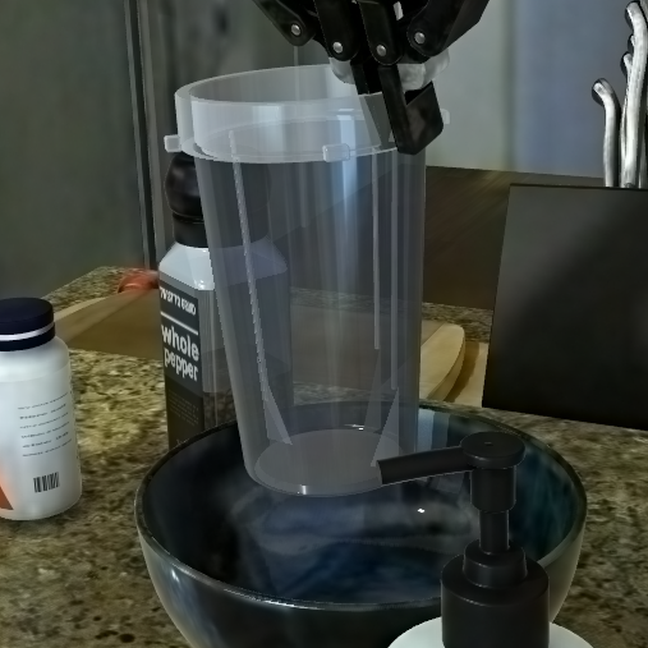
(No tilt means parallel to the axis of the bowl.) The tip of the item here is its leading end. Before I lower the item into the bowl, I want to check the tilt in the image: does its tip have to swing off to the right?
No
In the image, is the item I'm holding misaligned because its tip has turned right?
Yes
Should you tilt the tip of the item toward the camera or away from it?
away
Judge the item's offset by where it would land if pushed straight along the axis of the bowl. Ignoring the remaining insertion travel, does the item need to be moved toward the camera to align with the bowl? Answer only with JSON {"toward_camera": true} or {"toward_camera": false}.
{"toward_camera": true}
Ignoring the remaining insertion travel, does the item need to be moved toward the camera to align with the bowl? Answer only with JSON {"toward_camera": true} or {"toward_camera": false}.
{"toward_camera": true}
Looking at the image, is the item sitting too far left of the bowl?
Yes
